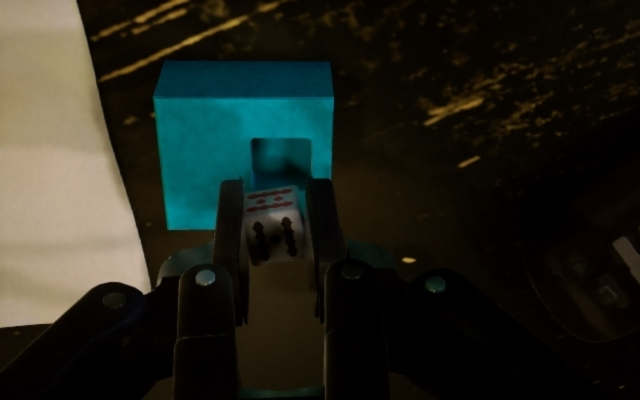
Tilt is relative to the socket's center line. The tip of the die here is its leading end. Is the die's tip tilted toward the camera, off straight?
No.

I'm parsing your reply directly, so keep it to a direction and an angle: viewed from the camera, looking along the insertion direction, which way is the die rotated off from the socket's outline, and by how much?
counterclockwise 10°

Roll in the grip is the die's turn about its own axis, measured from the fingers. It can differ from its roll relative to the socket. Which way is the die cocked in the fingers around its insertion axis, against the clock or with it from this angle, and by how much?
Against the clock, 9°

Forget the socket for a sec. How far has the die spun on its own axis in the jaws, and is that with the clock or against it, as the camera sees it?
9 degrees against the clock

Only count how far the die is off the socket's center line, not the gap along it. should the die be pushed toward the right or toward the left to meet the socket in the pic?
toward the right

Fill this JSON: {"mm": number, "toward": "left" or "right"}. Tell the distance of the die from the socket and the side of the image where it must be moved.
{"mm": 2, "toward": "right"}

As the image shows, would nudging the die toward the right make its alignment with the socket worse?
No

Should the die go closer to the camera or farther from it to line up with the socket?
Closer
